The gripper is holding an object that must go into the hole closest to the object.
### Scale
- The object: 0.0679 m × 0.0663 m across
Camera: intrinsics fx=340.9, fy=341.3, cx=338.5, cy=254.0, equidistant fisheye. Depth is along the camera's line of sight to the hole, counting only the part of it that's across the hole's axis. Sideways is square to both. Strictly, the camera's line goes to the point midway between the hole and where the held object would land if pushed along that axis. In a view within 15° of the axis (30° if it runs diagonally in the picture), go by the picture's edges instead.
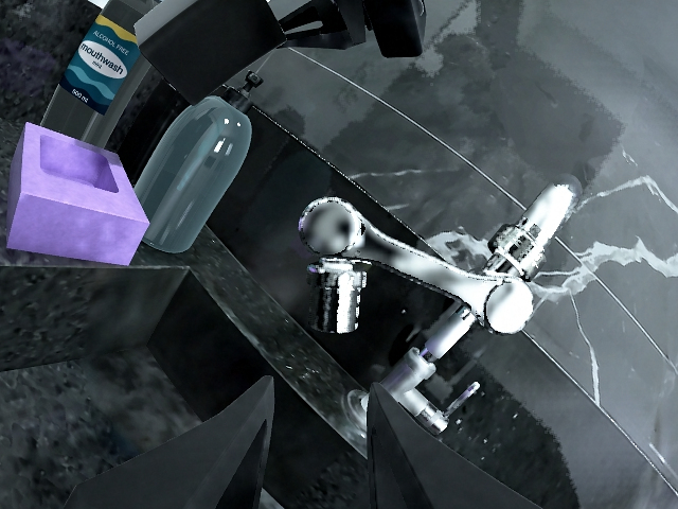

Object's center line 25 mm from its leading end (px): (188, 43)
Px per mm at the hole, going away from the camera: 0.5
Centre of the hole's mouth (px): (77, 162)
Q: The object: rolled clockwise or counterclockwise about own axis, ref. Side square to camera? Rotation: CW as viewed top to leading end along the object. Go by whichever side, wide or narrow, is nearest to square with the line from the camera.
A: Counterclockwise
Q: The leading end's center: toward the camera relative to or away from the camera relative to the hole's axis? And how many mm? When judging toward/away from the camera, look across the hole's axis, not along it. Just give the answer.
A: 7.3 mm away
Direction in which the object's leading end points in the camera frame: [-0.82, 0.57, 0.07]
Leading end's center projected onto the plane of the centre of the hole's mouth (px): (100, 170)
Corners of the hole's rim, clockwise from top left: (40, 133), (105, 156), (120, 194), (40, 171)
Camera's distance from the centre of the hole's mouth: 29.5 cm
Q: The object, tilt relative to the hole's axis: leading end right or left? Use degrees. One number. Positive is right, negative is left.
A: -16.6
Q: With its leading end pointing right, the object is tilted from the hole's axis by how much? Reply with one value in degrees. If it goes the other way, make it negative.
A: -16.6
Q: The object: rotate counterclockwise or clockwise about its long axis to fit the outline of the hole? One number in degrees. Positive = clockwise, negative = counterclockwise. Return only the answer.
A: -0.1
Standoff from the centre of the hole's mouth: 97.3 mm
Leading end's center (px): (162, 64)
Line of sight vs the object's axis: 81.5 deg
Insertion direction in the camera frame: [-0.62, 0.76, 0.20]
